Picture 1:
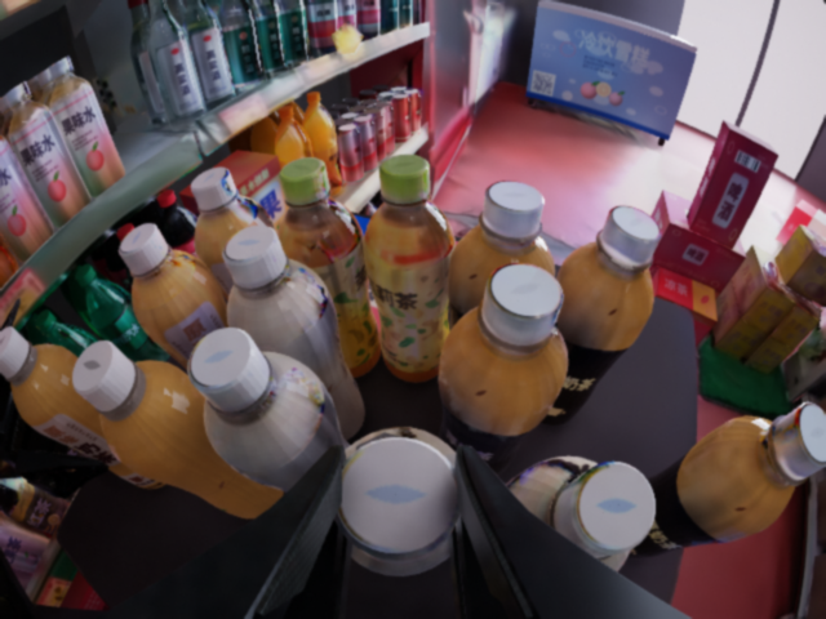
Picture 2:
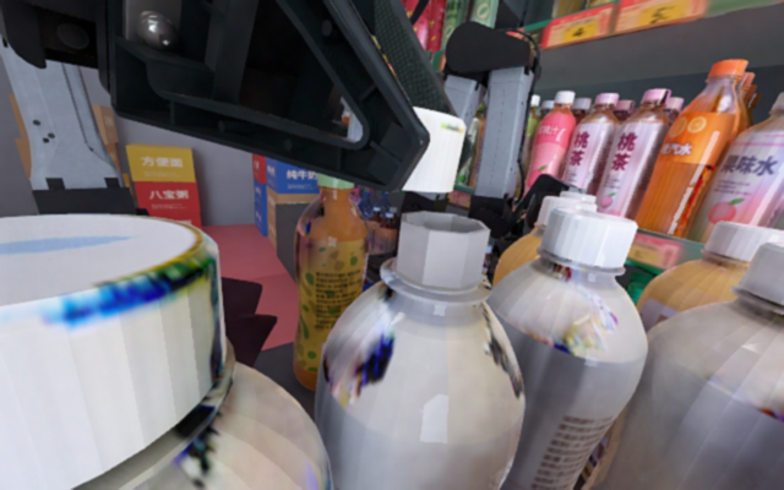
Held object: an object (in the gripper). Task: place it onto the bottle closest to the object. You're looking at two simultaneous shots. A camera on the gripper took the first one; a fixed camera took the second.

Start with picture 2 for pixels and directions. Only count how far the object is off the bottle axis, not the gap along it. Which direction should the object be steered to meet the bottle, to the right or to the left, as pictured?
It should be steered to the right.
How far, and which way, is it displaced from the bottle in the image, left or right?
14.2 mm left
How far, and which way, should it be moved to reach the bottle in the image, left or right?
14.2 mm right
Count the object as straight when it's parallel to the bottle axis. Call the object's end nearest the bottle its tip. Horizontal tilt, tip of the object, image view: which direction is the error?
Left
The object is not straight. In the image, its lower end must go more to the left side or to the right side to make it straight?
right
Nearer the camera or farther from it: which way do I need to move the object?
Nearer the camera.
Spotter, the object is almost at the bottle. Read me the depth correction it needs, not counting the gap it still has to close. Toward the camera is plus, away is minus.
+2.3 mm
